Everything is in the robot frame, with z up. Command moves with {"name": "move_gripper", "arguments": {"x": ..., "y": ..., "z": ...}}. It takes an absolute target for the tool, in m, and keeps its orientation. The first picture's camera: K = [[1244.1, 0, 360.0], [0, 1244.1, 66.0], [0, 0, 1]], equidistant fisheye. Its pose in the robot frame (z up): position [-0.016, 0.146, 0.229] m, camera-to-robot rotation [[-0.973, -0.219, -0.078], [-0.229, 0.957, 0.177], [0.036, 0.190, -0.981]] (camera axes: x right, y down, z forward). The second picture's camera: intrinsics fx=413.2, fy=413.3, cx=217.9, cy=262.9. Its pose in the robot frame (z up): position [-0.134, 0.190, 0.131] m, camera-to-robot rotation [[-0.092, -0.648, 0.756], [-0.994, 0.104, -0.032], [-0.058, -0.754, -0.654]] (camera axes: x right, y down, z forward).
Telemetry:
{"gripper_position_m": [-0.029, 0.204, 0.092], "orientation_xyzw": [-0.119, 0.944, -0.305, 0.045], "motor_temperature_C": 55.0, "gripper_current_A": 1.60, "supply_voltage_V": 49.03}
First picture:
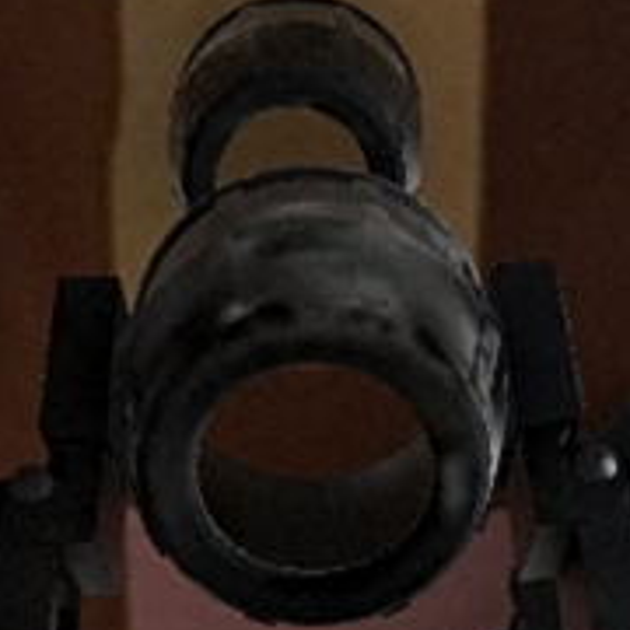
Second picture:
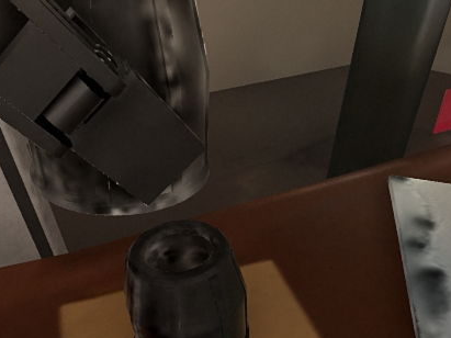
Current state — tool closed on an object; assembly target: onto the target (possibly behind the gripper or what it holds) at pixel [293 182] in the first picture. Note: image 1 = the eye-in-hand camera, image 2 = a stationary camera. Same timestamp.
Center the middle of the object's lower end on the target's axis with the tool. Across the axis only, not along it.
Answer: {"name": "move_gripper", "arguments": {"x": -0.024, "y": 0.193, "z": 0.092}}
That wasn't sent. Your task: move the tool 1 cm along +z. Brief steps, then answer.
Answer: Now at [-0.029, 0.204, 0.092]
Move by [0.000, 0.000, 0.010]
x: -0.029 + 0.000 = -0.029
y: 0.204 + 0.000 = 0.204
z: 0.092 + 0.010 = 0.102
=> {"name": "move_gripper", "arguments": {"x": -0.029, "y": 0.204, "z": 0.102}}
